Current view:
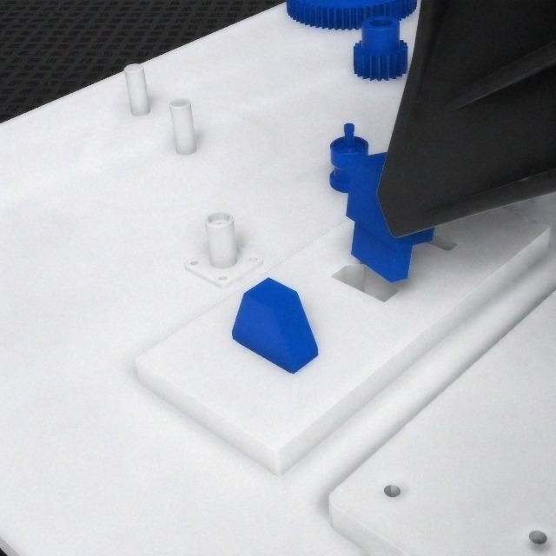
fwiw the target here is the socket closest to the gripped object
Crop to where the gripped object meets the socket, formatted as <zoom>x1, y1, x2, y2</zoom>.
<zoom>300, 190, 480, 370</zoom>
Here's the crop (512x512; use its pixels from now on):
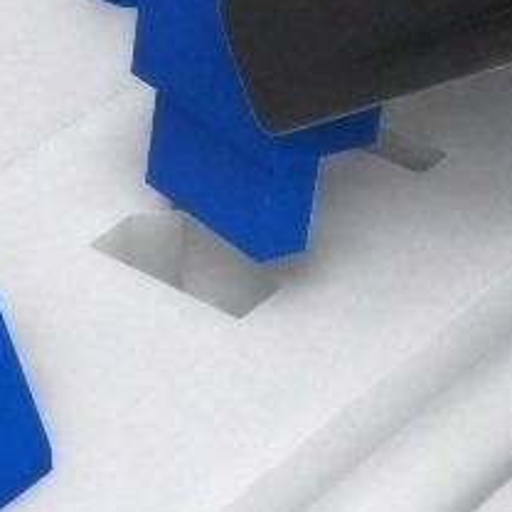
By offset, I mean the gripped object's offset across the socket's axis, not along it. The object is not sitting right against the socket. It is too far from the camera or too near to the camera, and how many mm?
Too near to the camera, by 6.0 mm.
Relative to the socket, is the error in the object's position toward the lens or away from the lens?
Toward the lens
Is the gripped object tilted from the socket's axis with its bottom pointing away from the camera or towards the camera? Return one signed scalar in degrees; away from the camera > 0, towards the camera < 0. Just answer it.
-7
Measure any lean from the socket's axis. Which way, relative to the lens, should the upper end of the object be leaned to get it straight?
Toward the lens
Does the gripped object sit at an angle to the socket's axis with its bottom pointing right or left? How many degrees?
7° left
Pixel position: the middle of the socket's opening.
(195, 255)
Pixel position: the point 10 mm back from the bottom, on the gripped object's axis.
(249, 114)
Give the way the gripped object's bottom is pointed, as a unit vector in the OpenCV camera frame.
[-0.07, 0.87, 0.48]
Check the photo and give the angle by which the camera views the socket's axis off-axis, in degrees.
54
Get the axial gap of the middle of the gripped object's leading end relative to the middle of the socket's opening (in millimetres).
9.3
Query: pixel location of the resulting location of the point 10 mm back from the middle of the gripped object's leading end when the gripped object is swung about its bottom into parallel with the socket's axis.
(236, 120)
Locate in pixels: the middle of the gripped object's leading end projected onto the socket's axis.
(194, 175)
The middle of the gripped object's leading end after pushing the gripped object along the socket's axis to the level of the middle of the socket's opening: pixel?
(235, 293)
